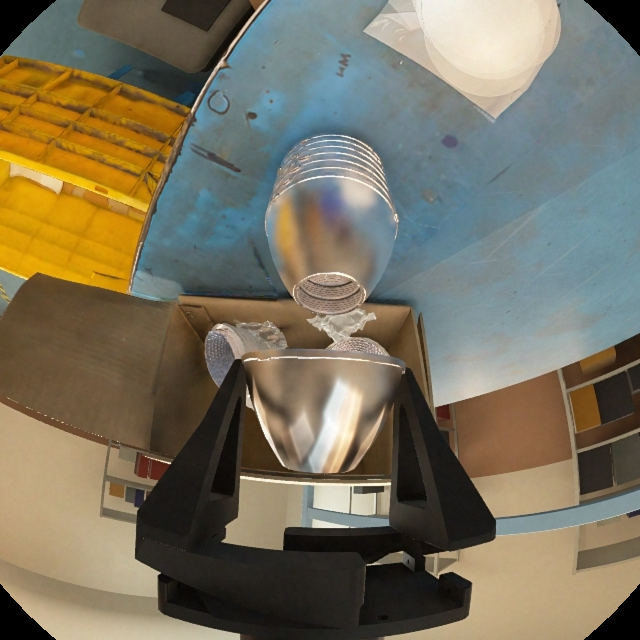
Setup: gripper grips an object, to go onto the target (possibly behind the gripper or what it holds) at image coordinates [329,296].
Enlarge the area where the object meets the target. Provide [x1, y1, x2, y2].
[140, 180, 460, 500]
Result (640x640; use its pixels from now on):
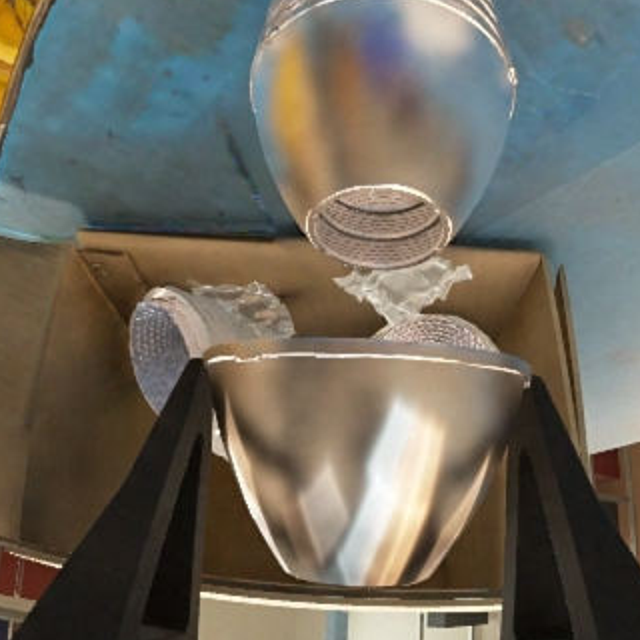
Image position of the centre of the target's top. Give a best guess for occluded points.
(378, 232)
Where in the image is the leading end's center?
(366, 368)
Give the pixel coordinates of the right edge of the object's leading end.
(525, 372)
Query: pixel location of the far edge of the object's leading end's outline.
(367, 384)
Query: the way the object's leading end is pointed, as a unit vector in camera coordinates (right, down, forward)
[0.05, -0.96, 0.28]
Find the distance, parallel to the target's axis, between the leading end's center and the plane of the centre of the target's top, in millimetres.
26 mm
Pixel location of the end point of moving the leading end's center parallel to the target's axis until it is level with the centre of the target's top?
(370, 268)
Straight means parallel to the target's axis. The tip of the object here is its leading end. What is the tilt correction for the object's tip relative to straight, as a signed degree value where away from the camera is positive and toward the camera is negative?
+14°
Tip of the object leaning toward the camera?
Yes
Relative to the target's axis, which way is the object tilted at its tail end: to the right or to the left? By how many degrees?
0°
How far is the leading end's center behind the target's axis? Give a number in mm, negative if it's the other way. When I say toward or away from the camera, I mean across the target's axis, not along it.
15
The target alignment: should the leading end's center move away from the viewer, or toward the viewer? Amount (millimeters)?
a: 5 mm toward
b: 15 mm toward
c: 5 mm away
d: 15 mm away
b
